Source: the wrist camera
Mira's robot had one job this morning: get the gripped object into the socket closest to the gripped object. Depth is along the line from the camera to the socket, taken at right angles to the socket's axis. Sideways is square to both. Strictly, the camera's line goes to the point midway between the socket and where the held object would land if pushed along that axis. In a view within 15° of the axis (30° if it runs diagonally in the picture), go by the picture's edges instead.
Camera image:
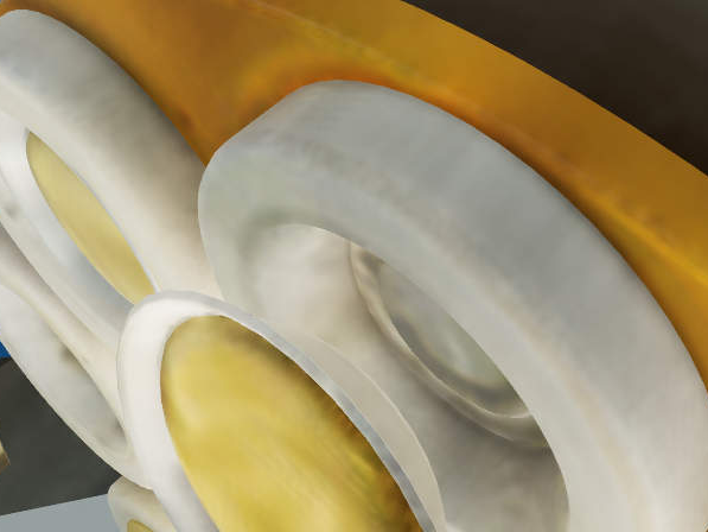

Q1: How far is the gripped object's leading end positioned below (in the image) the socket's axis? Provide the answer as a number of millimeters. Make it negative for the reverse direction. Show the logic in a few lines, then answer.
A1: Leading end at (333, 449), socket at (400, 394)
Gap along the axis ≈ 15.3 mm
Pushed straight in, it lands at (396, 387)
Its miss has a component of 7.9 px toward the top of the picture
Scale that way ≈ 5.94 px/mm
Offset = 7.9 / 5.94 = 1.3 mm
Final answer: -1.3
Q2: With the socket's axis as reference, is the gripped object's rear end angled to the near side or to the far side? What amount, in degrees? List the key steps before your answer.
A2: Leading end at (333, 449)
10 mm back along its center line: (290, 486)
If it were straight, that would be at (289, 492)
The difference has a component of 3.2 px to the near side
At about 1.76 px/mm, that's 3.2 / 1.76 = 1.8 mm
Its rear end leans asin(1.8 / 10) = 10° that way, so its leading end points to the far side
Final answer: 10° to the near side
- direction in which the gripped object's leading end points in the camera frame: [0.64, -0.38, 0.67]
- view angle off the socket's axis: 68°
